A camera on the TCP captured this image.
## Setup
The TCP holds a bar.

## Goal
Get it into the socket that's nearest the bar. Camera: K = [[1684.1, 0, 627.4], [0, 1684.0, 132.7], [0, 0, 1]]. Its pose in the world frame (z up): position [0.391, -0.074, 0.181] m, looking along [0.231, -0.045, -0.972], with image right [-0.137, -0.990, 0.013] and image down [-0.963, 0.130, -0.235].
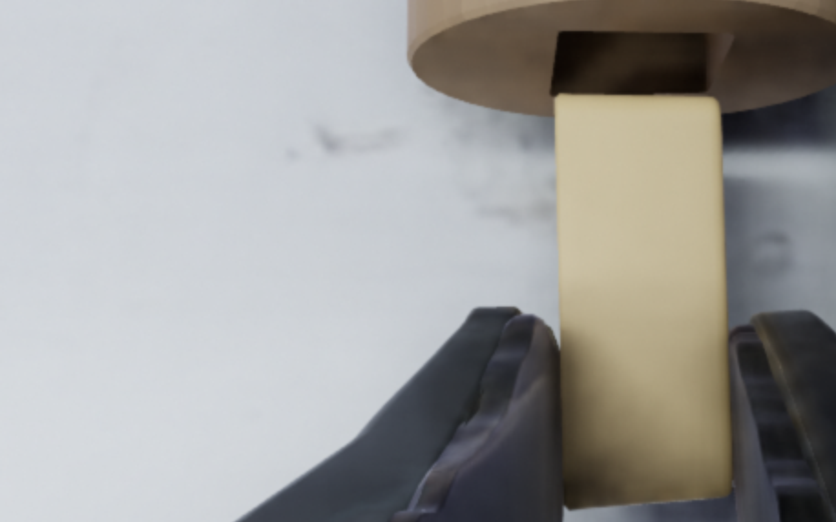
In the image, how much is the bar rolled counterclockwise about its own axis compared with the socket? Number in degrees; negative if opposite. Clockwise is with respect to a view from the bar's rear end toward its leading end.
4
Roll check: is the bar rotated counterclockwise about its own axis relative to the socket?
yes
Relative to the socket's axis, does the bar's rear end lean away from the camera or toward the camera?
away
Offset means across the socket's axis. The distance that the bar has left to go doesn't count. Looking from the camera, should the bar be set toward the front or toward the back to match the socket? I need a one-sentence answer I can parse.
It should be set toward the front.
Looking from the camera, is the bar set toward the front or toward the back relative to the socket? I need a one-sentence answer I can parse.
It is set toward the back.
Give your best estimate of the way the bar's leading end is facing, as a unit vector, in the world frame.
[0.99, -0.10, 0.12]
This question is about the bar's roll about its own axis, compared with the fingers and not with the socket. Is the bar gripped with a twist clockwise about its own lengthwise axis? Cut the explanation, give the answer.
yes
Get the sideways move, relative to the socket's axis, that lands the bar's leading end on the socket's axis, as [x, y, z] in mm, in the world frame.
[0.0, -0.2, 2.1]
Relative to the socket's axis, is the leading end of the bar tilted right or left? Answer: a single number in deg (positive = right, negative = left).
-1
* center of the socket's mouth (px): (637, 65)
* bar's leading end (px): (636, 104)
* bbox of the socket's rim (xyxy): [549, 30, 732, 96]
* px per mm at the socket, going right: 10.9
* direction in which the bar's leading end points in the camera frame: [-0.03, -0.99, 0.11]
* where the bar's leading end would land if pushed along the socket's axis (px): (635, 72)
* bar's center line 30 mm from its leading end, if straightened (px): (643, 432)
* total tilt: 7 deg
